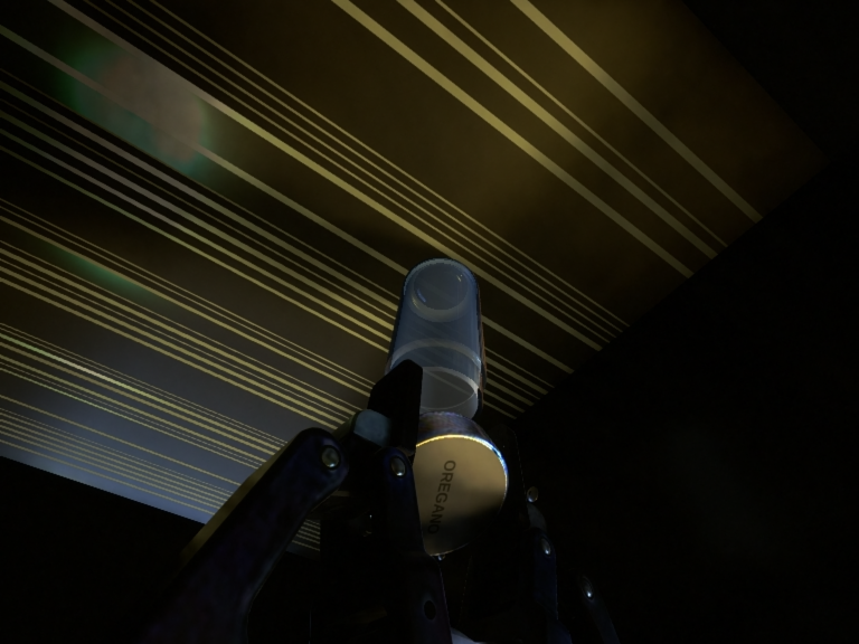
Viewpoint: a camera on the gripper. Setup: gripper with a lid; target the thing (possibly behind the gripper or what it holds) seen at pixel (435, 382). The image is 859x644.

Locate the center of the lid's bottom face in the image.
(431, 470)
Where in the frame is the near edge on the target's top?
(437, 342)
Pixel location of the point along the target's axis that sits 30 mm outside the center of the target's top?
(431, 440)
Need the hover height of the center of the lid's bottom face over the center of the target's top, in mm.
42 mm
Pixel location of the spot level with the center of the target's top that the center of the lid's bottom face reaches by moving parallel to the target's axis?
(436, 382)
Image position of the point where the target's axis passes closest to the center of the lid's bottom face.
(430, 470)
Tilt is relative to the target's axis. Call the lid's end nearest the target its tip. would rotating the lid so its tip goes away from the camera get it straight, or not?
no
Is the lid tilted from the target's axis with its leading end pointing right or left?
Left
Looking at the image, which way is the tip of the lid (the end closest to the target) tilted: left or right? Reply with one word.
left
